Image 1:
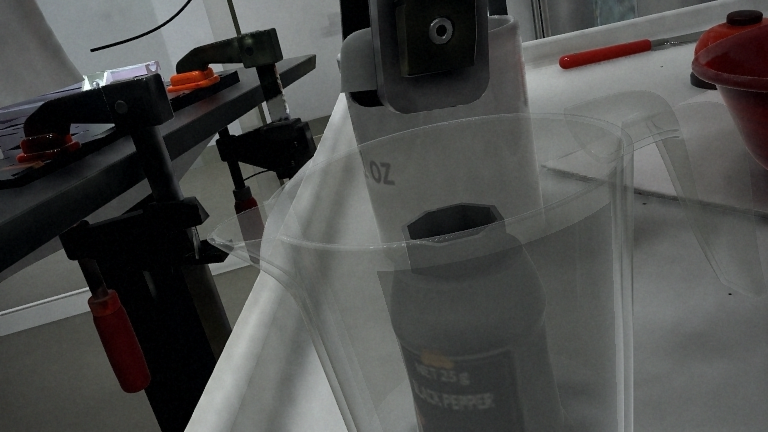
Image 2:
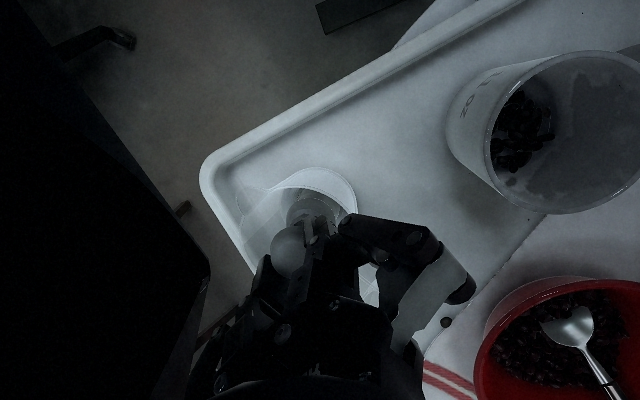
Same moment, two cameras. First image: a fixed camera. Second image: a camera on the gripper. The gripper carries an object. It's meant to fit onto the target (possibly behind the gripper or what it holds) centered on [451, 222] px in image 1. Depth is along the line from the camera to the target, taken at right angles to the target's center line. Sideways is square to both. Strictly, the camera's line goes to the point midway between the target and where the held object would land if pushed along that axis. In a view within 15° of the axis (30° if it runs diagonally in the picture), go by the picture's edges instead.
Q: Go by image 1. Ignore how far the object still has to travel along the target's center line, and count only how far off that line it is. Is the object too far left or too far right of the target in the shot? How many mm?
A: Left, 3.4 mm
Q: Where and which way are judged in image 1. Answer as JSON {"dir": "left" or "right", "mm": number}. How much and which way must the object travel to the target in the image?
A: {"dir": "right", "mm": 3.4}
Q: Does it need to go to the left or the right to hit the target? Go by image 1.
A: right
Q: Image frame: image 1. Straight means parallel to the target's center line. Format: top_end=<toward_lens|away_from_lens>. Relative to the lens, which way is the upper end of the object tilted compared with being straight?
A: top_end=away_from_lens
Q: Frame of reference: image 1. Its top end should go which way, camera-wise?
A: Toward the camera.
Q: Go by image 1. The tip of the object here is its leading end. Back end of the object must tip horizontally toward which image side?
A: Left
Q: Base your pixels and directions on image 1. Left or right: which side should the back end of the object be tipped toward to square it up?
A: Left
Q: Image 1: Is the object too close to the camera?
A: No.
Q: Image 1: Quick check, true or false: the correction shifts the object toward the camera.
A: True
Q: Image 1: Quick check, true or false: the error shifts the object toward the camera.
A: False
